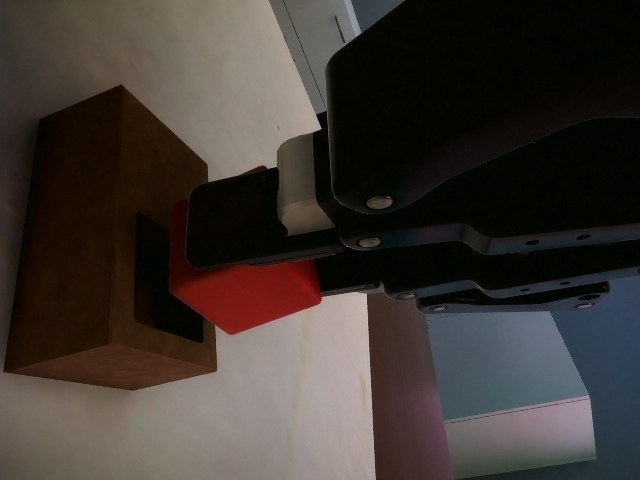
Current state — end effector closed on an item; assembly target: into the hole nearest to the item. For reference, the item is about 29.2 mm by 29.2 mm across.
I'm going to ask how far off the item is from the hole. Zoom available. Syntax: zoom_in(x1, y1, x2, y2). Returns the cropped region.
zoom_in(90, 140, 350, 400)
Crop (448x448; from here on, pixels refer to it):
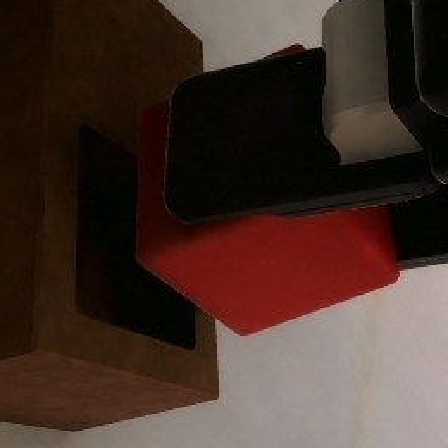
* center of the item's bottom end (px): (189, 227)
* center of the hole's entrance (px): (140, 242)
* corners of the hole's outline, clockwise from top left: (79, 120), (190, 190), (196, 352), (74, 312)
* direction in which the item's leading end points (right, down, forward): [-0.91, 0.35, 0.20]
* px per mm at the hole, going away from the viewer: 3.5
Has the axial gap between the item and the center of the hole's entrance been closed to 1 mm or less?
no
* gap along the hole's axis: 0.007 m
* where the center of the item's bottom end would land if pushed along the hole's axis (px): (152, 237)
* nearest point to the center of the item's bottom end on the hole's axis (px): (178, 231)
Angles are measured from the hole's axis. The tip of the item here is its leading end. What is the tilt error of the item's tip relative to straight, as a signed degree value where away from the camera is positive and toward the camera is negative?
-3°
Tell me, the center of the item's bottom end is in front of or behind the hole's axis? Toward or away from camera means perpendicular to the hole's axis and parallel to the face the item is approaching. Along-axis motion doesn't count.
behind
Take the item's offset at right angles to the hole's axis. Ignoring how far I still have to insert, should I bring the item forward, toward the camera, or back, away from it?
I should bring it forward.
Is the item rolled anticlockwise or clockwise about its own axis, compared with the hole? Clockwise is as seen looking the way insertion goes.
clockwise
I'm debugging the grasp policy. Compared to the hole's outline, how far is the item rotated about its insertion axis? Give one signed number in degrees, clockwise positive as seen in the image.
11°
